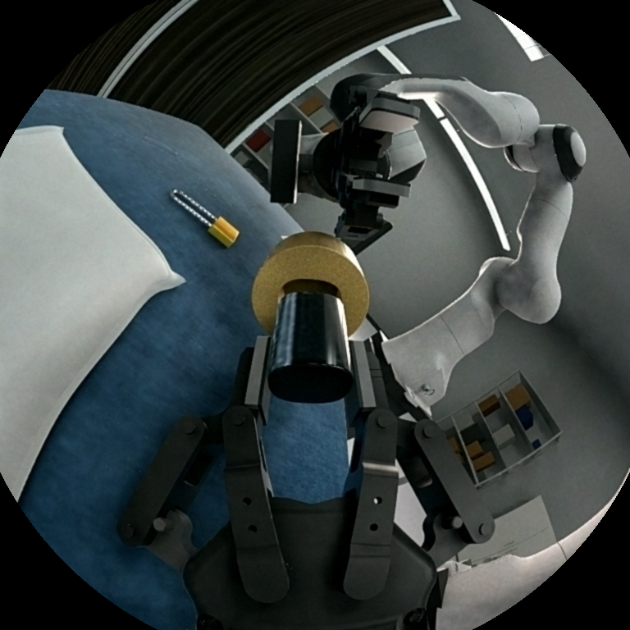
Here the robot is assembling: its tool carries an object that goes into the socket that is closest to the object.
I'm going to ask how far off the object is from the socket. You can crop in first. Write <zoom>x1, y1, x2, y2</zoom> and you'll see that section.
<zoom>190, 210, 390, 410</zoom>
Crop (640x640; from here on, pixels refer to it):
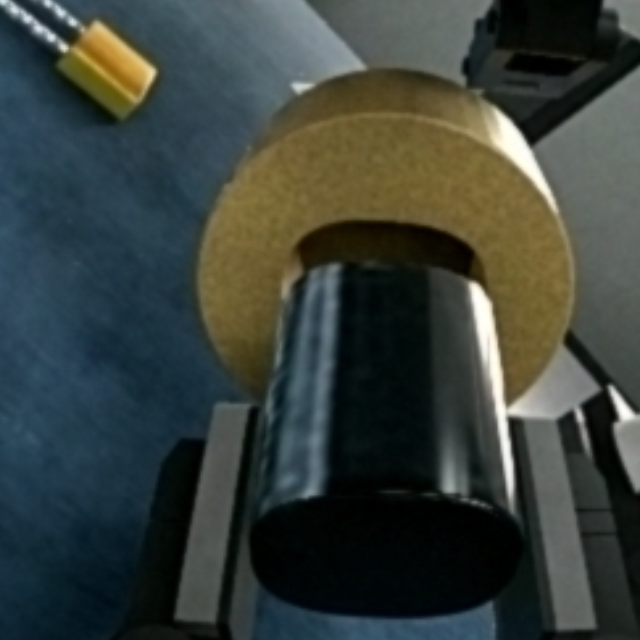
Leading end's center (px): (384,333)
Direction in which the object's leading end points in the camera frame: [-0.02, -0.64, 0.76]
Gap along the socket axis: 13 mm
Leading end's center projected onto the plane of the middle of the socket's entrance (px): (386,297)
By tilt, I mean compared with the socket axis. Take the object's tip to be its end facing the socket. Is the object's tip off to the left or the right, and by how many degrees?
The left, 1.8°
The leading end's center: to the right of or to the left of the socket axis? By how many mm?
0 mm
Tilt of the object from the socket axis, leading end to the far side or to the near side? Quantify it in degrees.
8.8° to the near side
